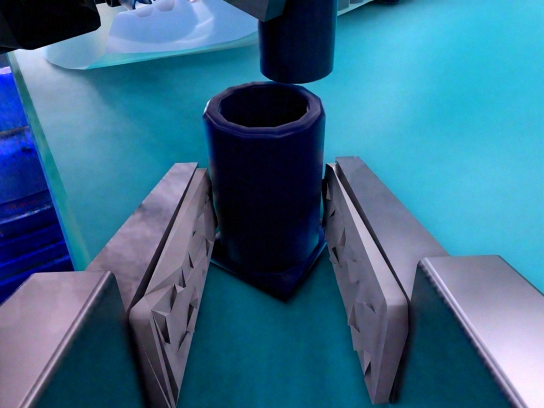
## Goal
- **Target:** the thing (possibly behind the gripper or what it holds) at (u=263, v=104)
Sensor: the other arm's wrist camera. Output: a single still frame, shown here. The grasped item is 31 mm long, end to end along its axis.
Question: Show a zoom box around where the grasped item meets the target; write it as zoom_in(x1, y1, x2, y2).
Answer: zoom_in(190, 0, 400, 210)
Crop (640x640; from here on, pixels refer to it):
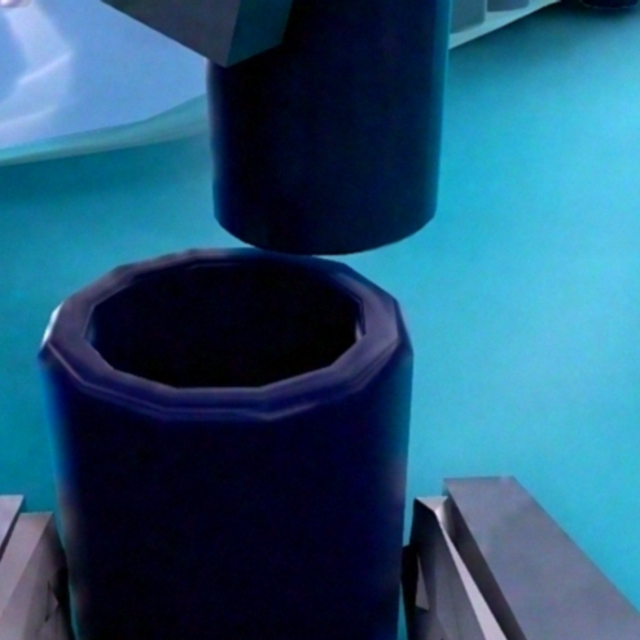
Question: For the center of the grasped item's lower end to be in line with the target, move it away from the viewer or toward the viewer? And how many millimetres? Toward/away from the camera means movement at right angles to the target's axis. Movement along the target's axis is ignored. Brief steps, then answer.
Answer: Leading end at (324, 214), target at (225, 317)
Gap along the axis ≈ 1.1 mm
Pushed straight in, it lands at (324, 233)
Its miss has a component of 81.6 px away from the viewer
Scale that way ≈ 7.99 px/mm
Offset = 81.6 / 7.99 = 10.2 mm
Answer: 10.2 mm toward
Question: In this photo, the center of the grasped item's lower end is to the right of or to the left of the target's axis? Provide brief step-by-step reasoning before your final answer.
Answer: Leading end at (324, 214), target at (225, 317)
Gap along the axis ≈ 1.1 mm
Pushed straight in, it lands at (324, 233)
Its miss has a component of 99.7 px to the right
Scale that way ≈ 18.52 px/mm
Offset = 99.7 / 18.52 = 5.4 mm
Answer: Right
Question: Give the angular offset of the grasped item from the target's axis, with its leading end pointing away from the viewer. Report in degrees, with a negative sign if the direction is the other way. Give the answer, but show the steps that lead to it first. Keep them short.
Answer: Leading end at (324, 214)
10 mm back along its center line: (325, 18)
If it were straight, that would be at (328, 19)
The difference has a component of 0.9 px away from the viewer
At about 5.16 px/mm, that's 0.9 / 5.16 = 0.2 mm
Its rear end leans asin(0.2 / 10) = 1° that way, so its leading end points toward the viewer
Answer: -1
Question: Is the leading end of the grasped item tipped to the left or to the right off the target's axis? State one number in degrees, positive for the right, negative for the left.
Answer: 1
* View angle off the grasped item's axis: 69°
